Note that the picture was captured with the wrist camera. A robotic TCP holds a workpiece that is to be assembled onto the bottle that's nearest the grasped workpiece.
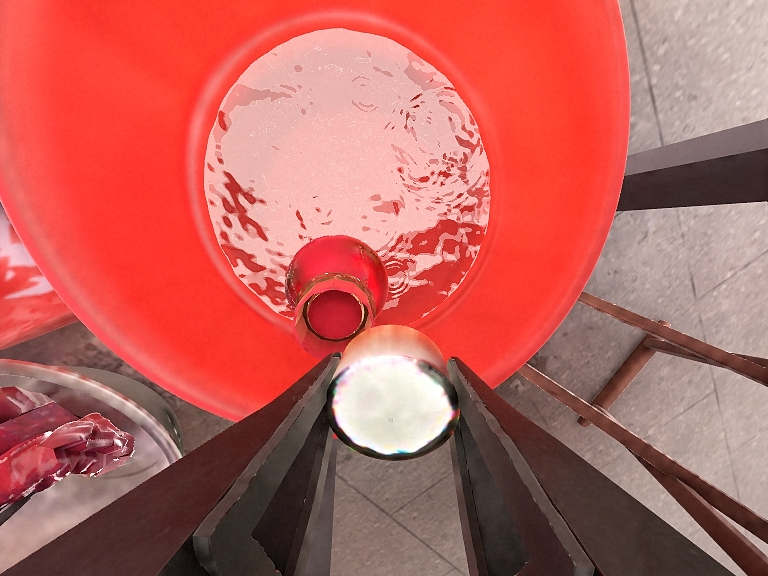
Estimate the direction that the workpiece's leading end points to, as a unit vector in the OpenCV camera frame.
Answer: [0.06, -0.30, 0.95]
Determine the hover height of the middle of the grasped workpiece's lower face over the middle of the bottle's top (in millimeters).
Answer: 21.4 mm
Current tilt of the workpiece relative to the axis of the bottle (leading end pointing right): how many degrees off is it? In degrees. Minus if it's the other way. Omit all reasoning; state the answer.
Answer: +12
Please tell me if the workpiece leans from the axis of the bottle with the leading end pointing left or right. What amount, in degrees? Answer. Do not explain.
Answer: Right, 12°
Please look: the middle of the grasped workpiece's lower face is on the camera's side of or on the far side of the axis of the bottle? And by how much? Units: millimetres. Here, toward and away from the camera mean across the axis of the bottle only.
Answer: Far side, 15.2 mm
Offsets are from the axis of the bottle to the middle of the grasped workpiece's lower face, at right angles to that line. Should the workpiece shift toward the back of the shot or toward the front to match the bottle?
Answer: Toward the front
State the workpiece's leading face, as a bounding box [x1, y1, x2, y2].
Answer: [341, 323, 445, 411]
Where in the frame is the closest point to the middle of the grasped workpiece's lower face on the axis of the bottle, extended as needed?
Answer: [331, 347]
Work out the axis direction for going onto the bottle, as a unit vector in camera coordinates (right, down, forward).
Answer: [-0.15, -0.25, 0.96]
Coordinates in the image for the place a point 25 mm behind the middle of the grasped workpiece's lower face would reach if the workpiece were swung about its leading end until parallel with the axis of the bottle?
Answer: [406, 416]
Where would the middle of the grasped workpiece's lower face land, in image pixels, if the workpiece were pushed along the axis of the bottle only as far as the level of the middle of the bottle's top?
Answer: [384, 346]
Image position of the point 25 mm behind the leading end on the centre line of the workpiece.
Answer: [390, 420]
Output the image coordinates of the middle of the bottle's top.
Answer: [334, 325]
